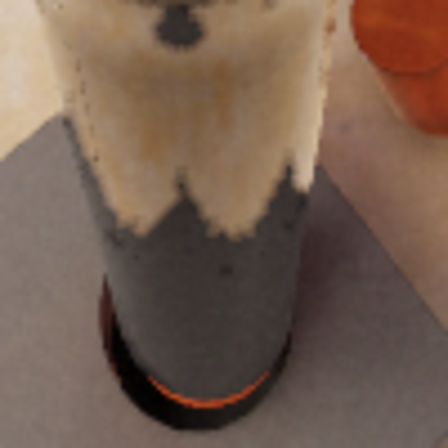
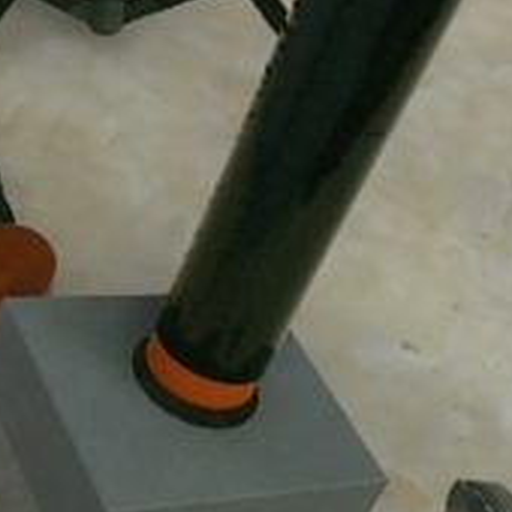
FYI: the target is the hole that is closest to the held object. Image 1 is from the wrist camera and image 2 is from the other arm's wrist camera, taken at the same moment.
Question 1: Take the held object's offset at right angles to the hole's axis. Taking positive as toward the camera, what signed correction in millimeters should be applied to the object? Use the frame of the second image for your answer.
+2 mm

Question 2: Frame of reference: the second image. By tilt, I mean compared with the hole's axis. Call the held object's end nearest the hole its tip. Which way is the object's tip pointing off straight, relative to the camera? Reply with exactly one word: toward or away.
toward
